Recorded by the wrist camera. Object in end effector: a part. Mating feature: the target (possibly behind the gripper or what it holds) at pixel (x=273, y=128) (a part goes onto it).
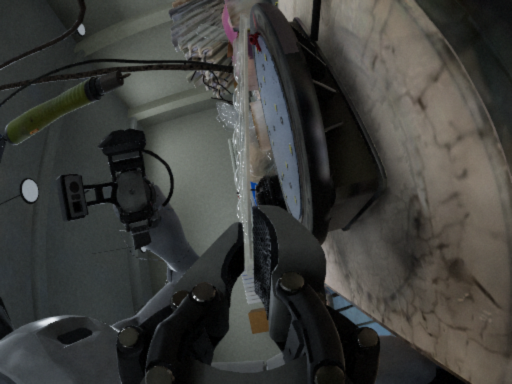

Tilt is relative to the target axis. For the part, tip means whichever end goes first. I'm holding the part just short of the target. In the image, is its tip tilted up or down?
Down

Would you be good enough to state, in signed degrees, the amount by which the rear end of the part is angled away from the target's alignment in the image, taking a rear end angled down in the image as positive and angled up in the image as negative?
-11.5°

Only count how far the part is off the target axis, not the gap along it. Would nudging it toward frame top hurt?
No
